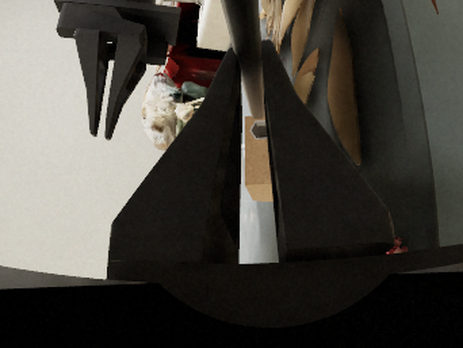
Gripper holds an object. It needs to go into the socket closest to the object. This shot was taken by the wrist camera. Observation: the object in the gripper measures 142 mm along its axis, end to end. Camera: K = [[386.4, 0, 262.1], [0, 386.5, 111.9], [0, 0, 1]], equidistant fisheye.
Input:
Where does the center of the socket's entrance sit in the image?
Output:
(261, 129)

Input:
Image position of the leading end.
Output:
(258, 112)

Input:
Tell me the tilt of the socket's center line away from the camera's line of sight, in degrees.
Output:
27

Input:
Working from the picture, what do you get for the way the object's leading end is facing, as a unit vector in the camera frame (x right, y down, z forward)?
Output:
[0.02, 0.21, 0.98]

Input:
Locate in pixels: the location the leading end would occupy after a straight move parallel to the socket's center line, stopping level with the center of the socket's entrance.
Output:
(264, 134)

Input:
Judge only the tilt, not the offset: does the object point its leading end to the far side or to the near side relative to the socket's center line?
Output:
far side

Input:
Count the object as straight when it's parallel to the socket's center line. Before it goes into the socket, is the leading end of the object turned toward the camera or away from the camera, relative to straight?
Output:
away

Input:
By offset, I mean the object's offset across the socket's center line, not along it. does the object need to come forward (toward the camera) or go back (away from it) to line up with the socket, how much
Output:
back, 3.9 mm

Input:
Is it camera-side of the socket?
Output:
Yes.

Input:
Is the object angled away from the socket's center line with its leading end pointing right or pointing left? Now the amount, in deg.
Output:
1 deg left

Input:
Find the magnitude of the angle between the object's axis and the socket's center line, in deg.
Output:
18
